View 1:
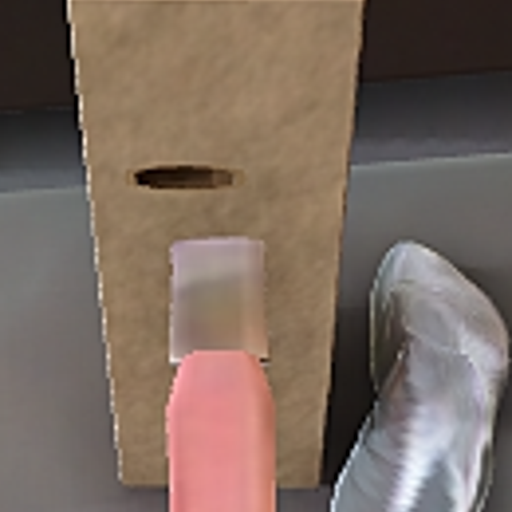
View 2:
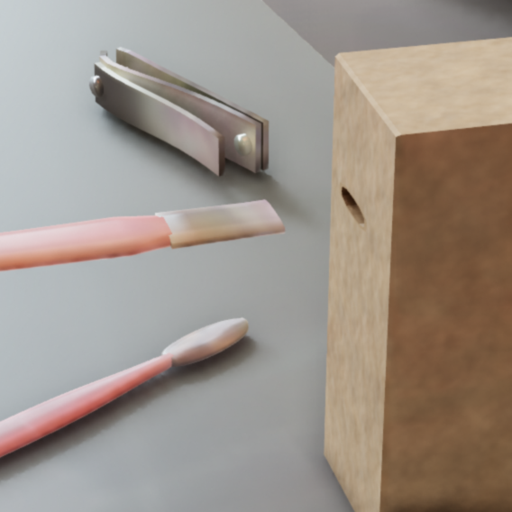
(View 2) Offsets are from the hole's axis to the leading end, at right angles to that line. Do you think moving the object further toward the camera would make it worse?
Yes
